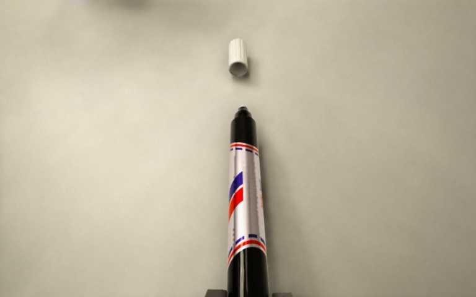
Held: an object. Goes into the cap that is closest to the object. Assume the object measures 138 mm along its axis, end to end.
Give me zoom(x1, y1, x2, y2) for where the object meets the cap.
zoom(170, 0, 320, 150)
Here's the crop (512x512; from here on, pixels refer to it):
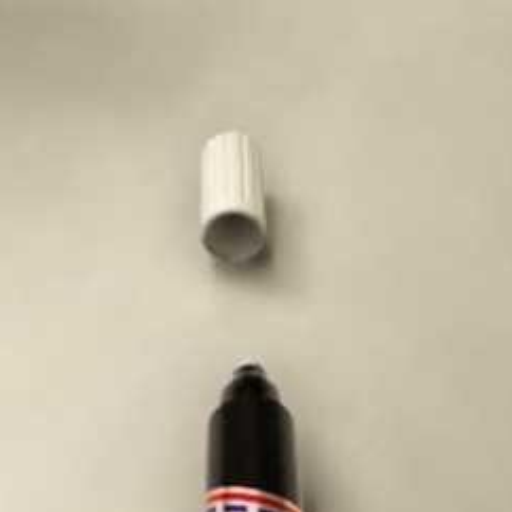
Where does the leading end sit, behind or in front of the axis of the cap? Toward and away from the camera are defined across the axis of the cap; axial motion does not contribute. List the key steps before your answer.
Leading end at (249,361), cap at (233,236)
Gap along the axis ≈ 38.2 mm
Pushed straight in, it lands at (244,228)
Its miss has a component of 7.4 px toward the viewer
Scale that way ≈ 3.94 px/mm
Offset = 7.4 / 3.94 = 1.9 mm
=> in front
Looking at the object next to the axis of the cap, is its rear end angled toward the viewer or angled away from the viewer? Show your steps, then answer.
If it were straight, the object would be seen about 45° from end-on
It's seen about 33° from end-on
Its rear end leans 45 - 33 = 12° toward the viewer, so its leading end points away from the viewer
=> toward
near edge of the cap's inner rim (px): (232,213)
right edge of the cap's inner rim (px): (261,235)
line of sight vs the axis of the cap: 39°
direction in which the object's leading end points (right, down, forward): [-0.01, -0.65, 0.76]
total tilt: 11°
